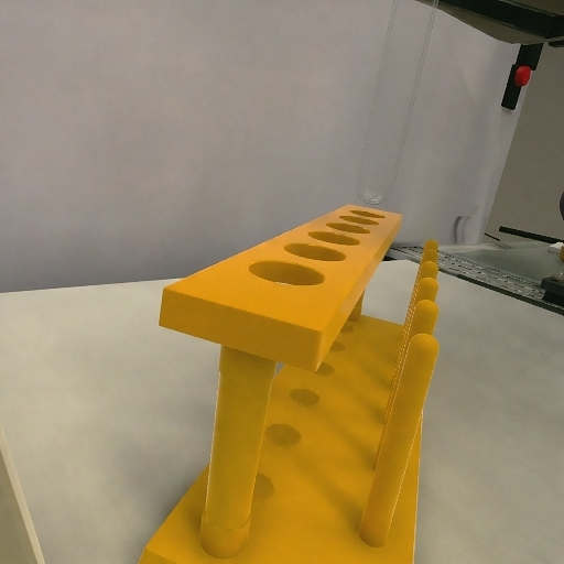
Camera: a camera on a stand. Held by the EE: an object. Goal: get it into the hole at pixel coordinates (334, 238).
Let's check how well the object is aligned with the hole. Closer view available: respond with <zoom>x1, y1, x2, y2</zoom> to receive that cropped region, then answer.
<zoom>200, 40, 500, 340</zoom>
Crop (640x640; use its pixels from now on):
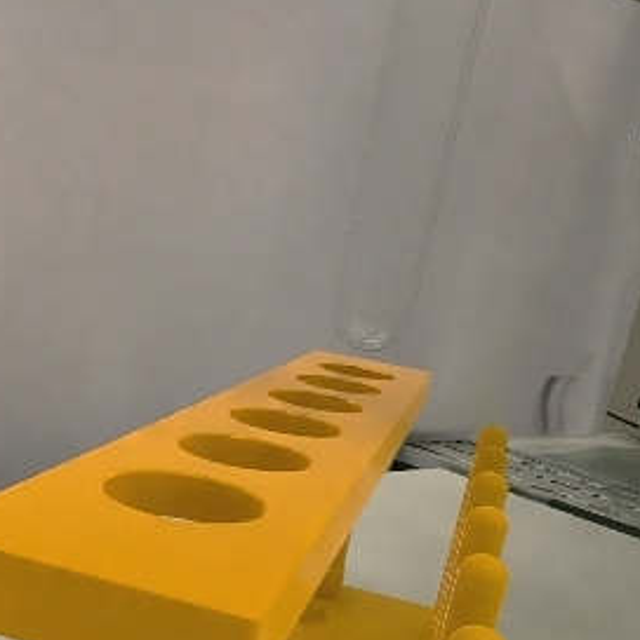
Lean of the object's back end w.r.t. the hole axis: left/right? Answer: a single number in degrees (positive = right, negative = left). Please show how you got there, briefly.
Bottom at [362, 350]
50 mm back along its center line: [428, 58]
If it were straight, that would be at [423, 59]
The difference has a component of 4.4 px right
At about 5.99 px/mm, that's 4.4 / 5.99 = 0.7 mm
Its back end leans asin(0.7 / 50) = 1° that way, so its bottom points left
Answer: 1
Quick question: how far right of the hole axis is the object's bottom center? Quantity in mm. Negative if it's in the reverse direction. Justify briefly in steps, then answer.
Bottom at [362, 350], hole at [285, 422]
Gap along the axis ≈ 16.7 mm
Pushed straight in, it lands at [344, 437]
Its miss has a component of 60.1 px right
Scale that way ≈ 5.18 px/mm
Offset = 60.1 / 5.18 = 11.6 mm
Answer: 11.6
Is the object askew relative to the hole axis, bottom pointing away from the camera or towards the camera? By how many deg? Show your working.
If it were straight, the object would be seen about 84° from end-on
It's seen about 83° from end-on
Its back end leans 84 - 83 = 1° towards the camera, so its bottom points away from the camera
Answer: Away, 1 degree
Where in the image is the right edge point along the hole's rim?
[342, 432]
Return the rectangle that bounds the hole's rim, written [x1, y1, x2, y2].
[230, 408, 341, 437]
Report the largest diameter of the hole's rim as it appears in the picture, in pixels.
113 px
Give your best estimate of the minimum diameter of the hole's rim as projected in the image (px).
21 px
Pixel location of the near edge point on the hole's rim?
[282, 433]
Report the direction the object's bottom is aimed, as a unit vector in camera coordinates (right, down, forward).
[-0.16, 0.93, 0.33]
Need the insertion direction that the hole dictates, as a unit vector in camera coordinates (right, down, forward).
[-0.15, 0.94, 0.30]
